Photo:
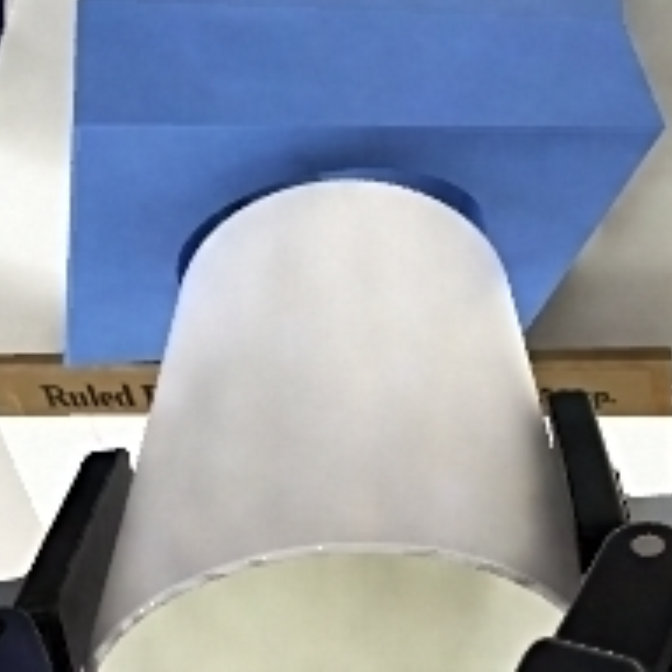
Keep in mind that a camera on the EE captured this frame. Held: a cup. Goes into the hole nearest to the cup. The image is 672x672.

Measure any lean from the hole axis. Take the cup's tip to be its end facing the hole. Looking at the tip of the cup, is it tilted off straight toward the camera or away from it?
Away
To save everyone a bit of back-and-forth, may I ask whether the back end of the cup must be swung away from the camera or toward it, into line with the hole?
Away
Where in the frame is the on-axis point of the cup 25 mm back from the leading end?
(346, 407)
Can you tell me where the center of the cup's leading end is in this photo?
(346, 310)
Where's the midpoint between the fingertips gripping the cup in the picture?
(348, 445)
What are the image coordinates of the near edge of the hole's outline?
(322, 172)
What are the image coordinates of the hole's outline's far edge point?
(346, 325)
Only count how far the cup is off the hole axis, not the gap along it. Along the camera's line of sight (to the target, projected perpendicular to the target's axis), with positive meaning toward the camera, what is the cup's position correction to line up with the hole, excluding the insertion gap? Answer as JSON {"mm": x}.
{"mm": -16}
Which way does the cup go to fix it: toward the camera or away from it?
Away from the camera, 16 mm.
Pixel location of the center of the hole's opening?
(335, 257)
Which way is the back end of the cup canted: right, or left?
It's canted left.
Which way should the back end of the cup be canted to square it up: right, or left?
It should be canted right.
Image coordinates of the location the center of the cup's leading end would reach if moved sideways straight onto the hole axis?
(349, 344)
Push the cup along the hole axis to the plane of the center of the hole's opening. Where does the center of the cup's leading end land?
(332, 220)
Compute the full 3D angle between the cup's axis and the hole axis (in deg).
22
